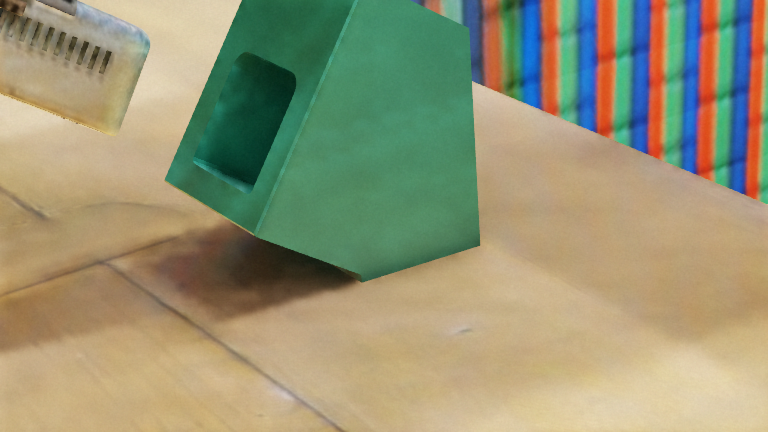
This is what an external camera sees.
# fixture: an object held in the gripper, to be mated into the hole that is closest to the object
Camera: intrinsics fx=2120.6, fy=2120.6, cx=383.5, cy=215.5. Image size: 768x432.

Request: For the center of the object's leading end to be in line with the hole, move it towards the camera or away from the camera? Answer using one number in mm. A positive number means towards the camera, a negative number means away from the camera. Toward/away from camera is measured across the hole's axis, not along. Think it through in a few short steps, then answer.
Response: Leading end at [128, 86], hole at [245, 120]
Gap along the axis ≈ 31.8 mm
Pushed straight in, it lands at [242, 131]
Its miss has a component of 1.8 px towards the camera
Scale that way ≈ 2.36 px/mm
Offset = 1.8 / 2.36 = 0.8 mm
Final answer: -0.8

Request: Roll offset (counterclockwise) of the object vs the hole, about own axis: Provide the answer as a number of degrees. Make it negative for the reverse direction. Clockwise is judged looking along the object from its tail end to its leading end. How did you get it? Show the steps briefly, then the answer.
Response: Across its leading end, its midline runs from [109, 135] to [146, 36]
Matched to the hole, that would run from [107, 134] to [149, 37]
So it's rolled about 6° counterclockwise
Final answer: 6
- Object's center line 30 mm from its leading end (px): [12, 39]
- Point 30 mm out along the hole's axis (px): [137, 77]
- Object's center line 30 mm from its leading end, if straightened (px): [11, 39]
